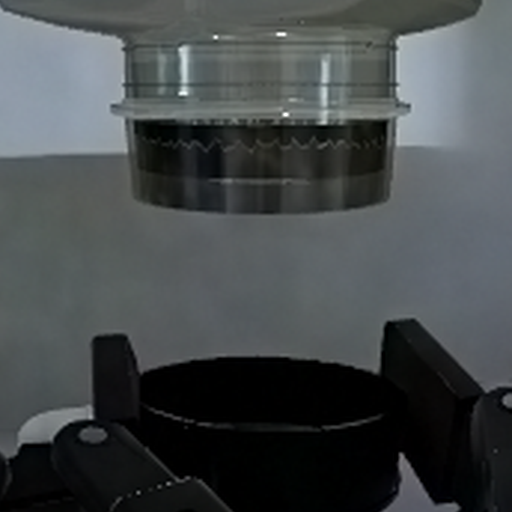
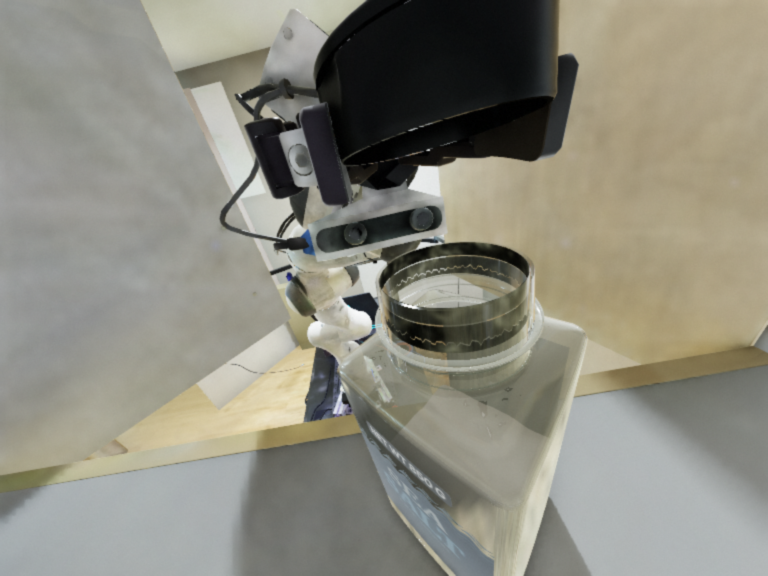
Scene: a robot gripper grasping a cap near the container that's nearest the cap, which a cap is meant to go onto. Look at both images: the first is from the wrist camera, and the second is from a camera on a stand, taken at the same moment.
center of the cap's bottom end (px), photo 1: x=266, y=387
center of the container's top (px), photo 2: x=447, y=267
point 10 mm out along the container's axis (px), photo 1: x=260, y=246
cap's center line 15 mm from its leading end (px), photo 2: x=424, y=71
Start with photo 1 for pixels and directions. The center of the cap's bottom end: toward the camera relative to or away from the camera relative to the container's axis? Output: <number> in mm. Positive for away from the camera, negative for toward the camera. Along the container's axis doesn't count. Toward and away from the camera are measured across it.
-4.6
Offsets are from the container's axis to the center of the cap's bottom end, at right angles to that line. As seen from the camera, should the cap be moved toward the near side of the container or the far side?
far
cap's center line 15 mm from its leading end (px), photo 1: x=262, y=461
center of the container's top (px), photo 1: x=260, y=194
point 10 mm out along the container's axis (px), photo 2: x=445, y=238
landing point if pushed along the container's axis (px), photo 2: x=445, y=261
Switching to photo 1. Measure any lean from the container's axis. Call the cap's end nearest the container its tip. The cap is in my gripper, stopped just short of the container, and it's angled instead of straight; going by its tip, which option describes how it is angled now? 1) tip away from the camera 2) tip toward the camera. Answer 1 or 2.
1
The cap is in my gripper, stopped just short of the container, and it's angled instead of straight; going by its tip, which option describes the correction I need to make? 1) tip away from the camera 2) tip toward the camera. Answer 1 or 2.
2
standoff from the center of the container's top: 36.7 mm
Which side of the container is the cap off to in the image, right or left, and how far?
Right, 2.0 mm
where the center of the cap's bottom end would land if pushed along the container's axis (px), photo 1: x=271, y=197
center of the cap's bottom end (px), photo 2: x=434, y=139
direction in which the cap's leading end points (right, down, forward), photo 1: [0.00, -1.00, -0.04]
